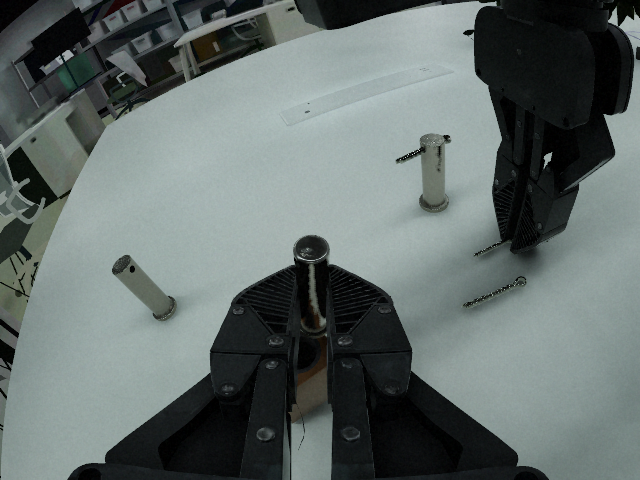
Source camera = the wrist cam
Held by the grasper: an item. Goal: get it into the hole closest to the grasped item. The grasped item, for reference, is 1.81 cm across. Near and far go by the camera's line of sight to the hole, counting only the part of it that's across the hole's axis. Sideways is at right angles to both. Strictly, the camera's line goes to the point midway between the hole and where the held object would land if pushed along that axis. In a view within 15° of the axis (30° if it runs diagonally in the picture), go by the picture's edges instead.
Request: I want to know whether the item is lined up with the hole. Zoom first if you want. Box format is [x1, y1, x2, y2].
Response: [230, 250, 410, 430]
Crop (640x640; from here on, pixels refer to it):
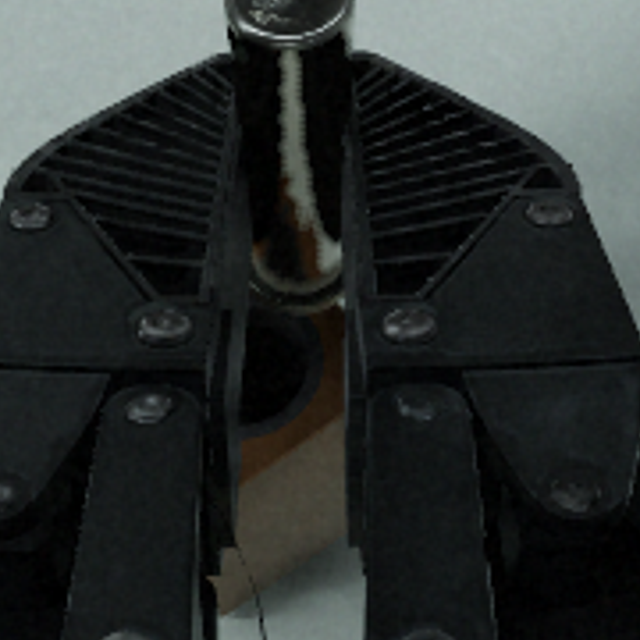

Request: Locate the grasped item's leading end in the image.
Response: x=299, y=261

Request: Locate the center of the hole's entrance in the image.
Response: x=245, y=365

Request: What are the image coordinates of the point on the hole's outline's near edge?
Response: x=275, y=414

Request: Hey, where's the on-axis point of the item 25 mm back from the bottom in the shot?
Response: x=296, y=178

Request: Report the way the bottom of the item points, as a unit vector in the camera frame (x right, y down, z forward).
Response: [0.00, 0.65, 0.76]

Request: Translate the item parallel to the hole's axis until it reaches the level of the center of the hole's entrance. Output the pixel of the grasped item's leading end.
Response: x=310, y=281

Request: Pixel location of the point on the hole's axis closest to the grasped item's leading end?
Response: x=232, y=347

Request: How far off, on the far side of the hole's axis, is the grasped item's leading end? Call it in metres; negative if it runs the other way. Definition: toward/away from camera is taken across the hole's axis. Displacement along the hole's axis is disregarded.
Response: 0.006

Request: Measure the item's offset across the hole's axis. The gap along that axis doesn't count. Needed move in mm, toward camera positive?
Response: 6 mm

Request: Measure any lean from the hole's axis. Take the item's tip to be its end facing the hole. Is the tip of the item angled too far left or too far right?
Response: Too far left

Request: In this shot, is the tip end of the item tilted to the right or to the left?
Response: It's tilted to the left.

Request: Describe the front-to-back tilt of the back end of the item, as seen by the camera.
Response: Leaning toward the camera

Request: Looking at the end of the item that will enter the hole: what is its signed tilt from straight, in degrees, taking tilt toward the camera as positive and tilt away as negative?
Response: -9.3°
